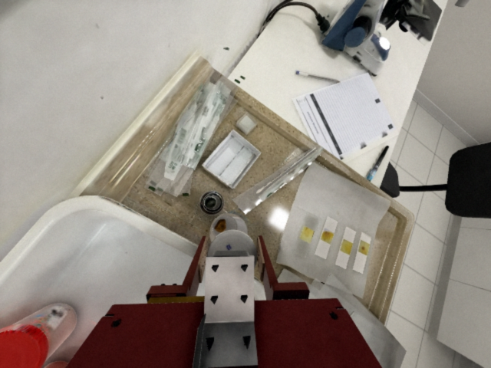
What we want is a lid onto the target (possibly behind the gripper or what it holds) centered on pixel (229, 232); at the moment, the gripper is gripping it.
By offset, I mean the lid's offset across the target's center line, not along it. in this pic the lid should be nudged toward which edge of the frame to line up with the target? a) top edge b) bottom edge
a
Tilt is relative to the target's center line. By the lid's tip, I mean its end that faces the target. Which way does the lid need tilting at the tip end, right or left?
Left
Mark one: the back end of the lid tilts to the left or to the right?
left
